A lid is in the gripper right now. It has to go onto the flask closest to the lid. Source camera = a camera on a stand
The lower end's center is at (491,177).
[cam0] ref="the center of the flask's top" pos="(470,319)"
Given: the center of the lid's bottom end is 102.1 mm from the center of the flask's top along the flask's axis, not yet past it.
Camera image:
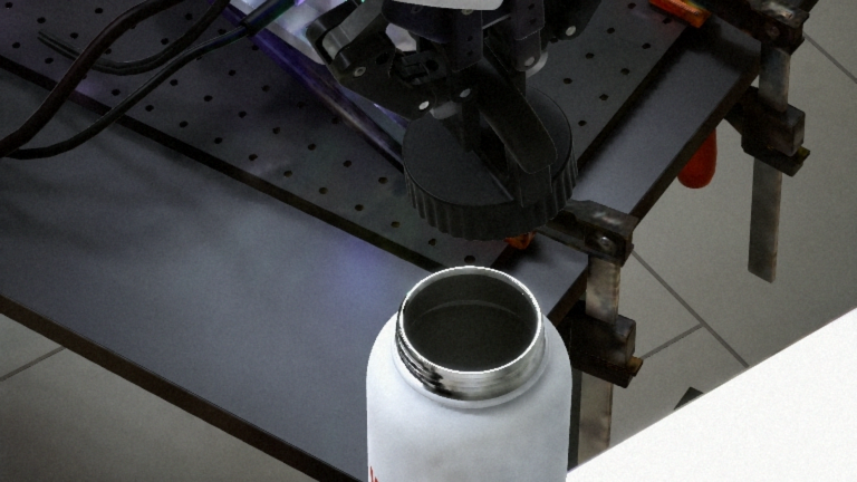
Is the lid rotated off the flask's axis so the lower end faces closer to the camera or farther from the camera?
farther
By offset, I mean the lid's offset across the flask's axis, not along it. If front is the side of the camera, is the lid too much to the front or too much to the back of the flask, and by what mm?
Too much to the front, 11.8 mm.
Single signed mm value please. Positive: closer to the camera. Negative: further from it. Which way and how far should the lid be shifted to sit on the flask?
-11.8
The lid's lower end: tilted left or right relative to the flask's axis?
right
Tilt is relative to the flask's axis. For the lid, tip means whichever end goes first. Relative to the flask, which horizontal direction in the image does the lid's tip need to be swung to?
Left
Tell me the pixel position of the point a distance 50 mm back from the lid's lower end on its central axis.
(482,93)
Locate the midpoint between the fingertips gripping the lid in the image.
(481,119)
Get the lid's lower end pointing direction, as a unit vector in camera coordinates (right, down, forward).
[0.09, 0.64, 0.77]
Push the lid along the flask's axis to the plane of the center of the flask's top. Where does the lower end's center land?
(487,340)
